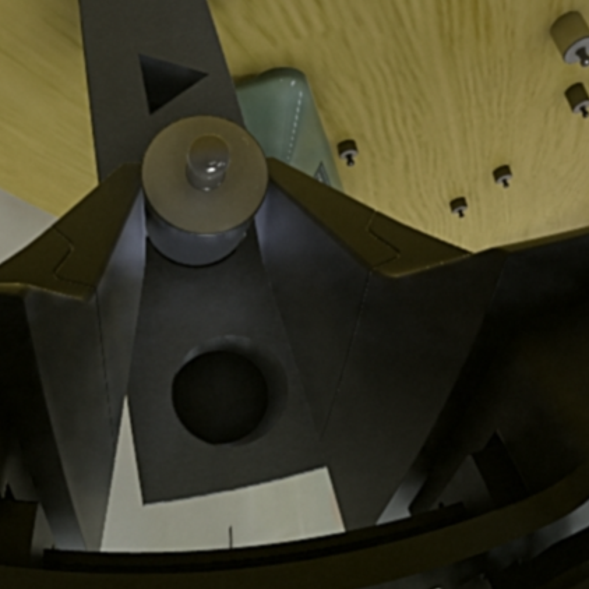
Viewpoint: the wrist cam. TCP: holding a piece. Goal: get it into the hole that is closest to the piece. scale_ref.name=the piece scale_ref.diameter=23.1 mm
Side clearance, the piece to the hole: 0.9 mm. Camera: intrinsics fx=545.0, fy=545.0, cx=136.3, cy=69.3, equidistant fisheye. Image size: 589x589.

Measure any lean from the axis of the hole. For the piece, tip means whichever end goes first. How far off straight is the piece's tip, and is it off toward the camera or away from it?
6°, away from the camera
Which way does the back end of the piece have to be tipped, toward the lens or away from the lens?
Away from the lens
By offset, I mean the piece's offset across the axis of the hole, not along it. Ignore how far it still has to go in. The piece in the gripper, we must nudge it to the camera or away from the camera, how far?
Away from the camera, 2 mm.
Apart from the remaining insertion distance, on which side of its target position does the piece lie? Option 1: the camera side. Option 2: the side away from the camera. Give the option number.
1
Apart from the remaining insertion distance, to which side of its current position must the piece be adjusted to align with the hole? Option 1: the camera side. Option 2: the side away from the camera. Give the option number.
2
